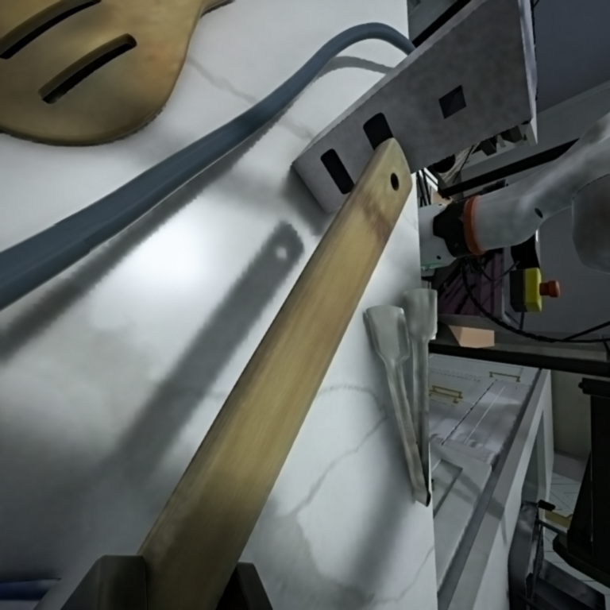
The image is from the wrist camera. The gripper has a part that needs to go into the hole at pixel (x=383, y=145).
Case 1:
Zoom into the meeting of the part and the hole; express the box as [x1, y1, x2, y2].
[270, 60, 560, 350]
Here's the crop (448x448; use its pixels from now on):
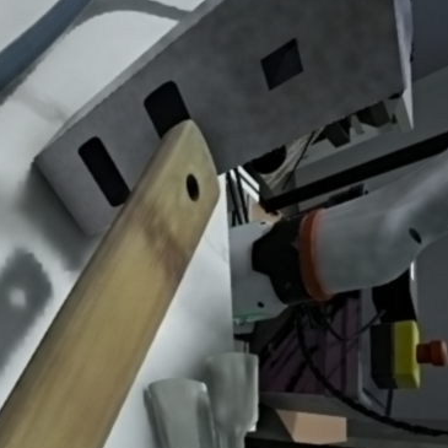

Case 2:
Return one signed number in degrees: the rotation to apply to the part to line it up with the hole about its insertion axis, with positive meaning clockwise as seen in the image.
-1.6

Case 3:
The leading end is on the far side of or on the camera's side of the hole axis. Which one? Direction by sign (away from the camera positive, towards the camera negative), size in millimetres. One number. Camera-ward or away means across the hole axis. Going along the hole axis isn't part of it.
-7.1

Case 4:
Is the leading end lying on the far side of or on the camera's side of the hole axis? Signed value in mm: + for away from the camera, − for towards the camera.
-7.1

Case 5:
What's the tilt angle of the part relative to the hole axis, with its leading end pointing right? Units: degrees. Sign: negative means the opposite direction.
-0.2

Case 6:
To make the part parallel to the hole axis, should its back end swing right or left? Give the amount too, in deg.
left, 0.2°

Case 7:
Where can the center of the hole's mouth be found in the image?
(175, 130)

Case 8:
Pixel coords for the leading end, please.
(197, 156)

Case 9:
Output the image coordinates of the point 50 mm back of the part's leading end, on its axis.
(139, 264)

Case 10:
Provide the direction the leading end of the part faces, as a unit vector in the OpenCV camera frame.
[0.45, -0.79, 0.41]

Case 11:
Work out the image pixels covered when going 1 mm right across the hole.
2.9

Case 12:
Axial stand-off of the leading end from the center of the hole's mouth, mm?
19.2 mm

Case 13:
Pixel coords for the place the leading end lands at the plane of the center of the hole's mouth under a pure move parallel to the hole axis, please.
(214, 125)

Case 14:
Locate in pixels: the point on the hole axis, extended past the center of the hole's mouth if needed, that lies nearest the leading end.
(157, 160)

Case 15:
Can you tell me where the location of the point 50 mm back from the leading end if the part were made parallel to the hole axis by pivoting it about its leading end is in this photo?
(139, 263)
